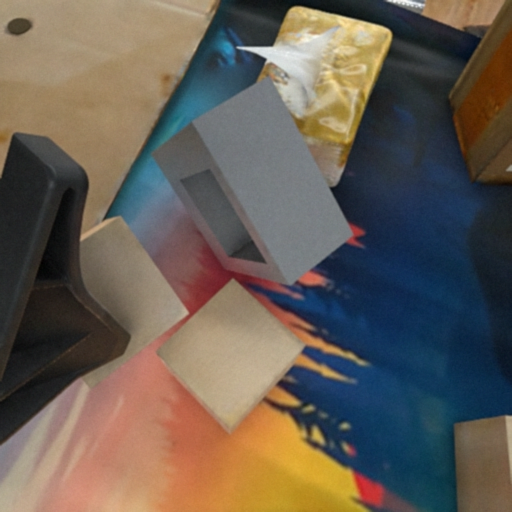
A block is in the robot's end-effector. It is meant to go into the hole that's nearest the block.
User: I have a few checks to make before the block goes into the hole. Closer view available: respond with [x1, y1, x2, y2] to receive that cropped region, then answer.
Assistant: [40, 90, 290, 340]
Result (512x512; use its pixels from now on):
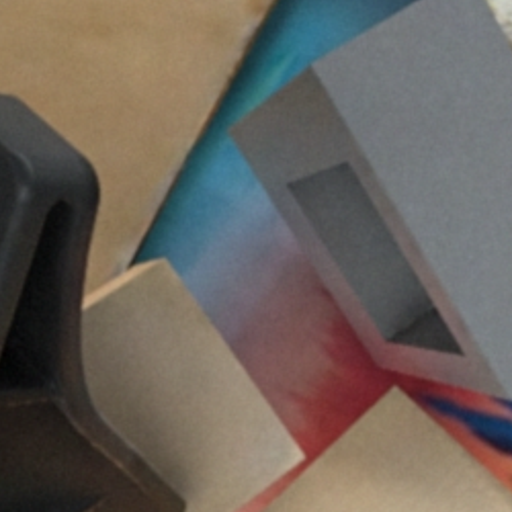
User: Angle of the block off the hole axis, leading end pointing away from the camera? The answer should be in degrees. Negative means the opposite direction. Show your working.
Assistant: If it were straight, the block would be seen about 84° from end-on
It's seen about 83° from end-on
Its tail end leans 84 - 83 = 1° nearer to the camera, so its leading end points further from the camera
Final answer: +1
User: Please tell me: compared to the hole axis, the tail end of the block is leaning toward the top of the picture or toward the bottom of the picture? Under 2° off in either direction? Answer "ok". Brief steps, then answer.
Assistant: Leading end at (214, 353)
30 mm back along its center line: (116, 422)
If it were straight, that would be at (116, 421)
The difference has a component of 0.9 px toward the bottom of the picture
At about 3.97 px/mm, that's 0.9 / 3.97 = 0.2 mm
Its tail end leans asin(0.2 / 30) = 0° that way
Final answer: ok
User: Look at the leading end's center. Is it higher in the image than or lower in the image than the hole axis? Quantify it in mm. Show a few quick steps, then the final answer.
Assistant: Leading end at (214, 353), hole at (369, 263)
Gap along the axis ≈ 50.7 mm
Pushed straight in, it lands at (365, 250)
Its miss has a component of 13.2 px toward the top of the picture
Scale that way ≈ 3.54 px/mm
Offset = 13.2 / 3.54 = 3.7 mm
Final answer: higher, 3.7 mm
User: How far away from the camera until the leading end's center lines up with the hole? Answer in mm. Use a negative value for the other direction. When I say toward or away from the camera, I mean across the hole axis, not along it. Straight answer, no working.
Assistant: +5.0
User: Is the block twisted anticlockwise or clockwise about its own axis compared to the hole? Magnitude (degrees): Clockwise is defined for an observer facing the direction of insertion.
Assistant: 0°
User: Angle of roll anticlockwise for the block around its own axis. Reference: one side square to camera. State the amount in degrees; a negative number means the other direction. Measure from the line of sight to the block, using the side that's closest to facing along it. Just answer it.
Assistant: -9
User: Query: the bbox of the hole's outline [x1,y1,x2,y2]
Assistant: [285, 160, 466, 356]
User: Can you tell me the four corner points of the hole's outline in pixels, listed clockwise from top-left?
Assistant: (285, 184), (347, 160), (466, 356), (385, 341)
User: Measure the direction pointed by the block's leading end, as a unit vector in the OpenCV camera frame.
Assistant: [0.75, -0.58, 0.32]
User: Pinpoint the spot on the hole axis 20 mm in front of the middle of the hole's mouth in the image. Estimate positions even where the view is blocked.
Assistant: (313, 302)
